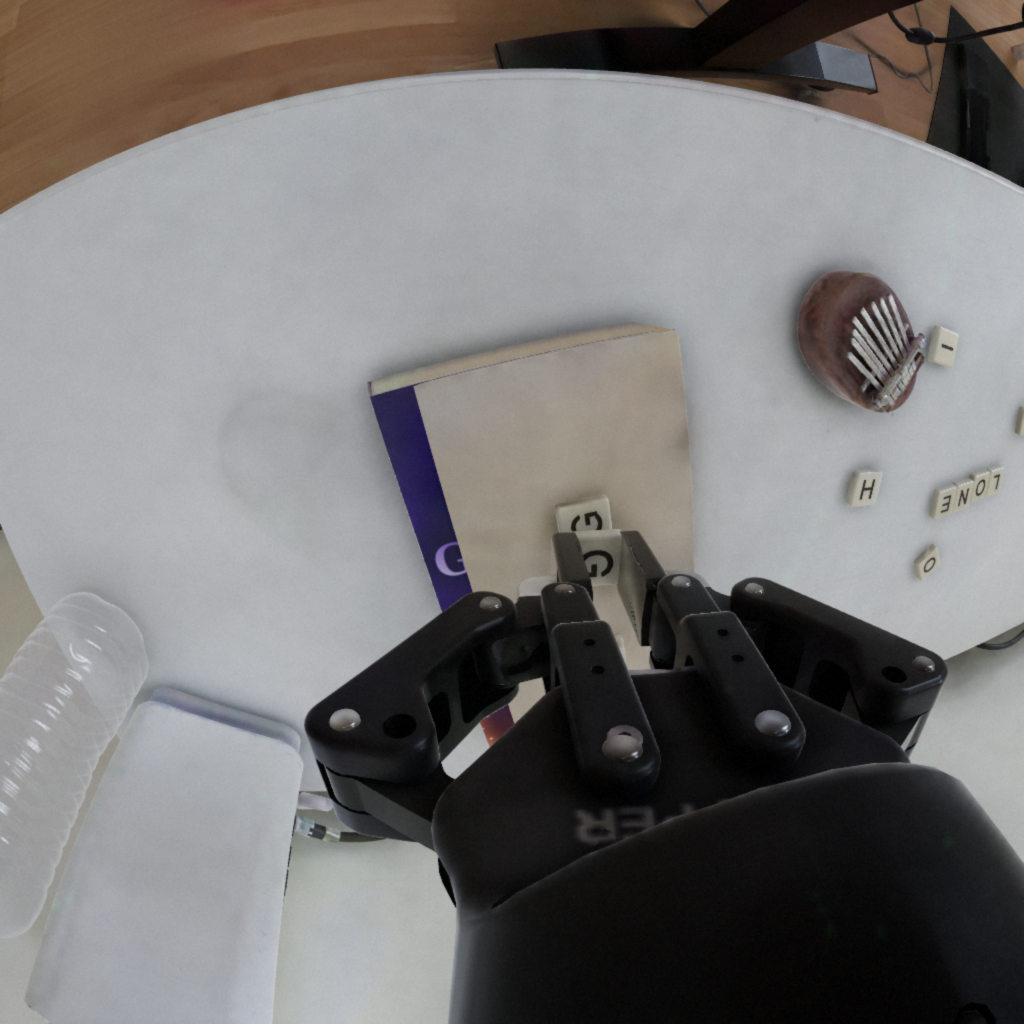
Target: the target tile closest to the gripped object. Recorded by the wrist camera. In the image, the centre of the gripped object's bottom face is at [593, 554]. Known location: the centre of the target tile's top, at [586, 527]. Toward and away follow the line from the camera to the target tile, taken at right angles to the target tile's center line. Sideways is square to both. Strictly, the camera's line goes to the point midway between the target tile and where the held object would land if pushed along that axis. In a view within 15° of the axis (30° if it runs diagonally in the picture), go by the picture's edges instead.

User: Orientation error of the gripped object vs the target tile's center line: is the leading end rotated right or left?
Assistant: right
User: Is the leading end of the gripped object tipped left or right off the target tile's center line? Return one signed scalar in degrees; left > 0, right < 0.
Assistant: -4.7
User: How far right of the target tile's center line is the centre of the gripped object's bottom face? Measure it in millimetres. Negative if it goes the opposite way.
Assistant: -2
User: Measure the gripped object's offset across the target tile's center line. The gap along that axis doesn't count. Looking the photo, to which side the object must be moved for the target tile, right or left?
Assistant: Right
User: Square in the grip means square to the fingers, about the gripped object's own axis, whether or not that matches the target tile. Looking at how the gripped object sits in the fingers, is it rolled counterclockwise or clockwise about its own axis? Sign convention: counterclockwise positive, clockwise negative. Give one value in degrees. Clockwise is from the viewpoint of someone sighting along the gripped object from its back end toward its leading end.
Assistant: 1.2
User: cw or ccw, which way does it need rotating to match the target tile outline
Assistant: ccw
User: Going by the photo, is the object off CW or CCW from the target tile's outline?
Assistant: It's off 8.3° CW.
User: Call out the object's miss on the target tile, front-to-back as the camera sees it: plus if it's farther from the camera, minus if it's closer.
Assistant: +2 mm
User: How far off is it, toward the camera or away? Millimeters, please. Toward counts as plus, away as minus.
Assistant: -2 mm
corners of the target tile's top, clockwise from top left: [555, 509], [609, 497], [614, 543], [563, 555]
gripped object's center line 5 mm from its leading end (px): [595, 562]
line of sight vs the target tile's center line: 31.3°
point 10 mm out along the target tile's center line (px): [593, 540]
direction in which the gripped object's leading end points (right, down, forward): [-0.02, -0.45, 0.89]
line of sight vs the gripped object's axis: 32.9°
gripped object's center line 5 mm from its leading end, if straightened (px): [596, 562]
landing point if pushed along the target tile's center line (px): [583, 534]
